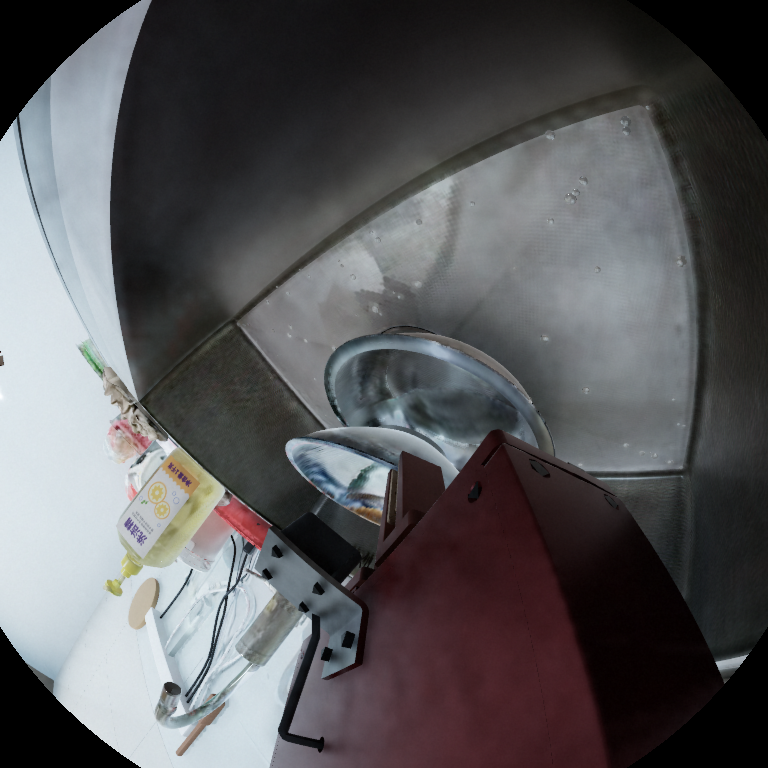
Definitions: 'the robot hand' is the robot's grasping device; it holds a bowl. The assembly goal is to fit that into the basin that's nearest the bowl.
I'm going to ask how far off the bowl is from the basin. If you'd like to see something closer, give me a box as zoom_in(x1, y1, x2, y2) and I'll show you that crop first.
zoom_in(220, 230, 570, 580)
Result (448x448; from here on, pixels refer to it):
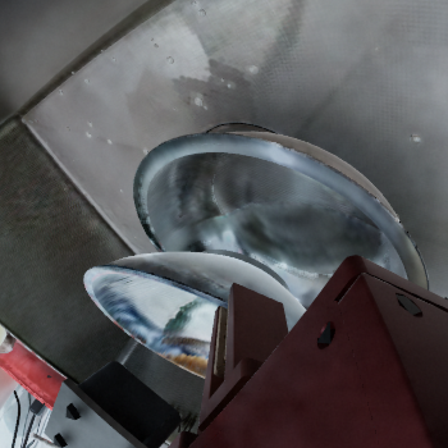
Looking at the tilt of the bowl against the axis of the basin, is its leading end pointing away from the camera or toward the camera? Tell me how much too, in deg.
1 deg toward
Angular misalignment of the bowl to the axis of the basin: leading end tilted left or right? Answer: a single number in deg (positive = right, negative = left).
-5
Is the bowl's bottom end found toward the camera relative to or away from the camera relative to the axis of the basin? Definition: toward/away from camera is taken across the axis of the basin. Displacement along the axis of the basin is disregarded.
toward
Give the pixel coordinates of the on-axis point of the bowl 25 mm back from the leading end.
(226, 313)
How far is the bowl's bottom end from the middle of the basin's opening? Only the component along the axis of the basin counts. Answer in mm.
23.1 mm
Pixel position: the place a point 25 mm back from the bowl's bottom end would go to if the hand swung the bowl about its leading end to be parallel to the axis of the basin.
(223, 311)
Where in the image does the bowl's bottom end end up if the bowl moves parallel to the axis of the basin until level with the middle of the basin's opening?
(257, 253)
